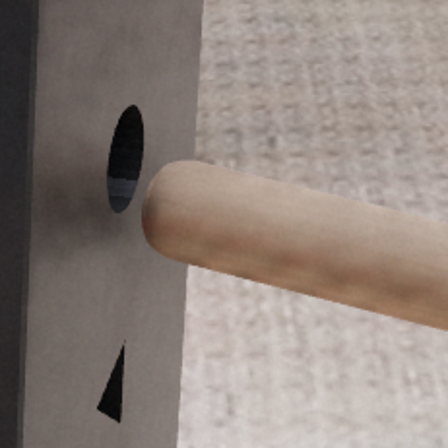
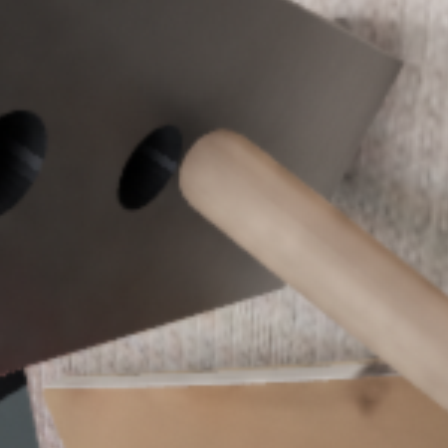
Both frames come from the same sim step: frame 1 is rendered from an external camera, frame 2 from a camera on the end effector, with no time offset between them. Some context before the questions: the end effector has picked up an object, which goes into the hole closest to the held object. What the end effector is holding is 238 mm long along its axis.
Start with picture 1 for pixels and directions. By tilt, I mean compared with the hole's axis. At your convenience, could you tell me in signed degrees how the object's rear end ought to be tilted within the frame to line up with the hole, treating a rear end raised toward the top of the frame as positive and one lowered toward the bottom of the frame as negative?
+5°
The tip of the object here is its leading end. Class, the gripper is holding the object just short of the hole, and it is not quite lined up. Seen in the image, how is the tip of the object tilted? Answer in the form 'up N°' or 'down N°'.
up 5°
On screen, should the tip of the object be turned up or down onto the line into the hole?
down
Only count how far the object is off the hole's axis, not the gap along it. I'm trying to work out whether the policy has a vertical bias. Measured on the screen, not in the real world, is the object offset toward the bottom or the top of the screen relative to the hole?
Bottom
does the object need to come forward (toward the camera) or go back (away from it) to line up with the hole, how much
forward, 6 mm
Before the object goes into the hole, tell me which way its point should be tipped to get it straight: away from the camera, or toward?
Toward
